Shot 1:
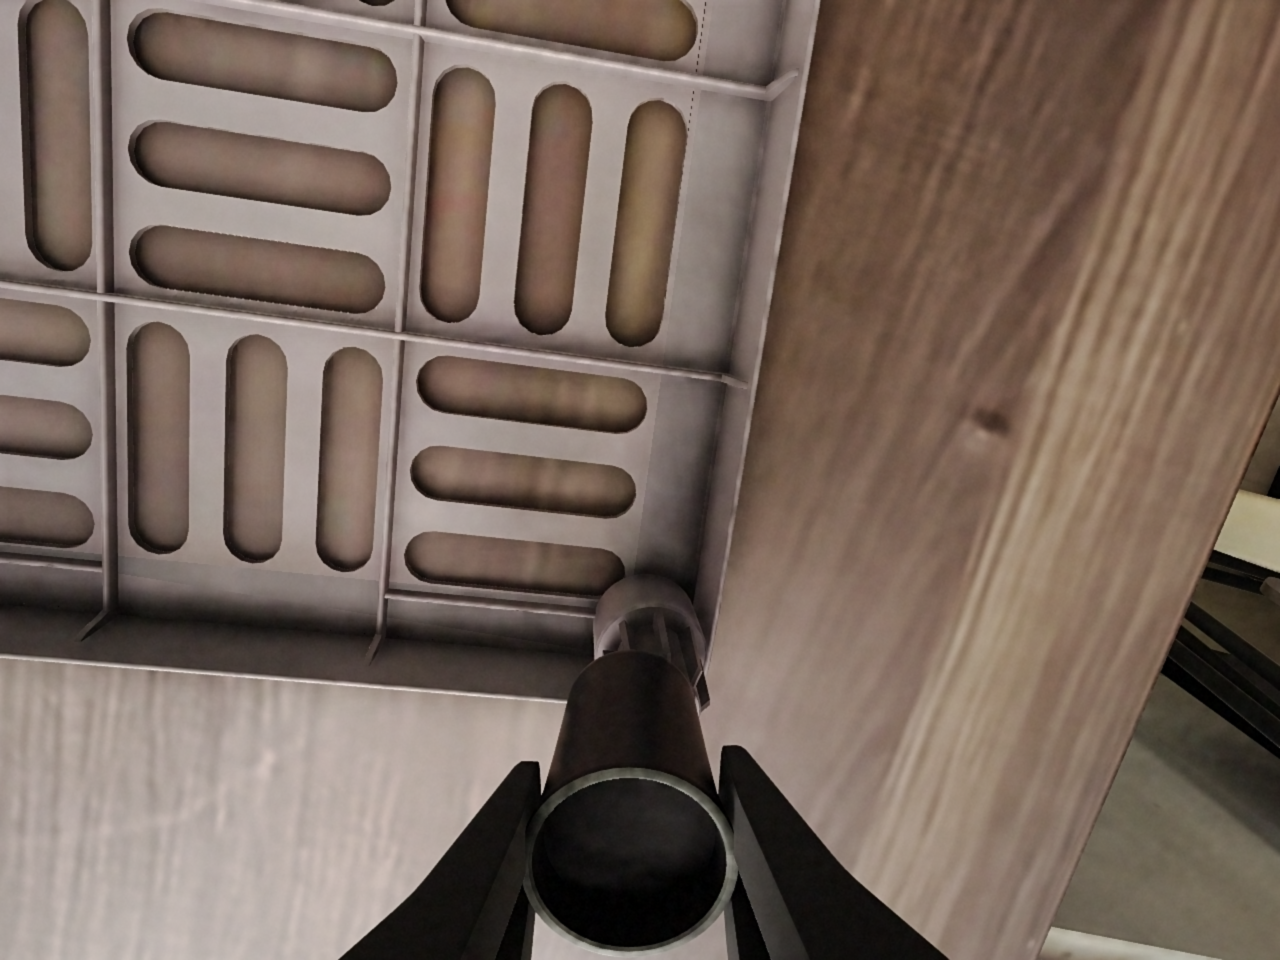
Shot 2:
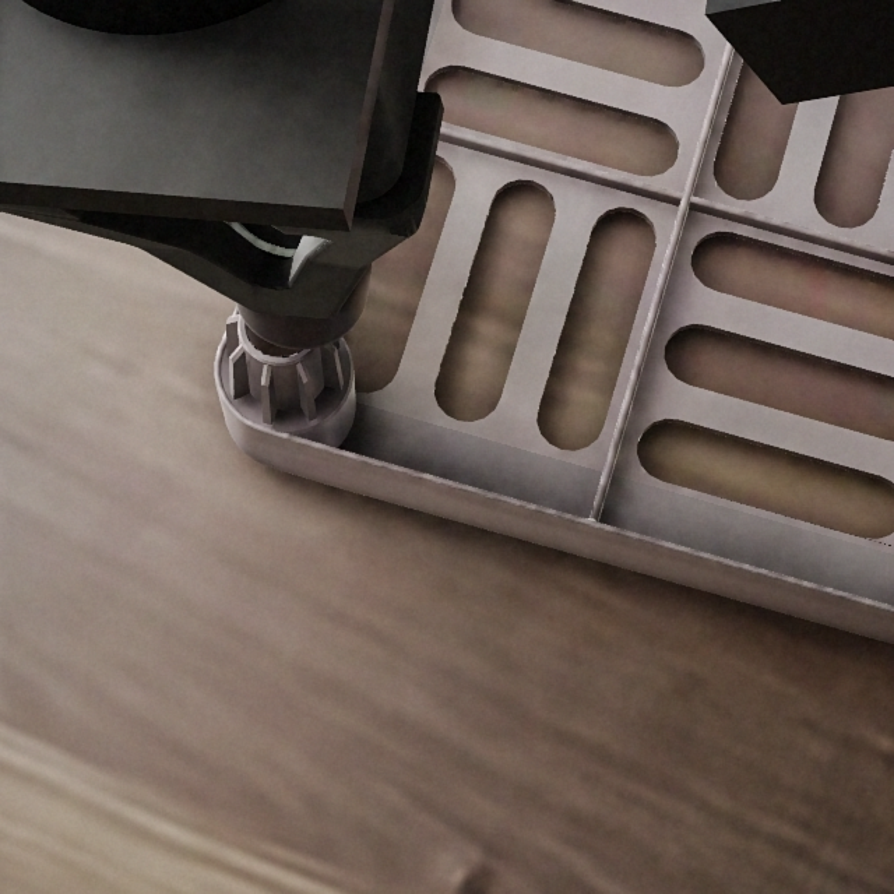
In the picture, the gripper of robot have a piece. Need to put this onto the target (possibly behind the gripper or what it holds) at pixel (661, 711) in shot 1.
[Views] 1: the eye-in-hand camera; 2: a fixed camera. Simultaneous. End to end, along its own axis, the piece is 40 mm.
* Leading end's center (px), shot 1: (631, 704)
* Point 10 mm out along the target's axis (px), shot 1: (668, 742)
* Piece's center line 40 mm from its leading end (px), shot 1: (629, 866)
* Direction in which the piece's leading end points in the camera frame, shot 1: [0.00, -0.21, 0.98]
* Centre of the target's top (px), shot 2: (280, 324)
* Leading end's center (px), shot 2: (301, 293)
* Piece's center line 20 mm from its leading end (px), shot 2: (301, 238)
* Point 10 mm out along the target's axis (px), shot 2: (279, 302)
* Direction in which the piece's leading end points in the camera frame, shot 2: [-0.05, 0.40, 0.92]
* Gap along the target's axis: 1 mm
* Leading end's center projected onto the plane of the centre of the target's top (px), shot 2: (301, 296)
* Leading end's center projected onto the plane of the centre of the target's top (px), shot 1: (630, 700)
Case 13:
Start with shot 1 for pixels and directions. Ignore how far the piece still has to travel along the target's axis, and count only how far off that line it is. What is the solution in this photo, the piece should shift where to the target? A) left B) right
B
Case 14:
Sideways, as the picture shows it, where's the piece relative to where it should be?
Too far left
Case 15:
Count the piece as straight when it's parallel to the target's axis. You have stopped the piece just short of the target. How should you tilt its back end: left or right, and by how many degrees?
Right, 4°
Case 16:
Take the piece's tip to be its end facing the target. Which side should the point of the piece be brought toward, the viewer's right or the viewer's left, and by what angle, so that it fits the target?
The viewer's left, 4°
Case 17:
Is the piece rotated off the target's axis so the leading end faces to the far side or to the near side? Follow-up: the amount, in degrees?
Far side, 1 degree
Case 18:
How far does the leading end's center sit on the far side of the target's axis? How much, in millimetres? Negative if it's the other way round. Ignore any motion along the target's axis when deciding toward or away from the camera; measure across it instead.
-3
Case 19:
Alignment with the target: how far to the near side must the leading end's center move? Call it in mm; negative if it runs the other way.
-3
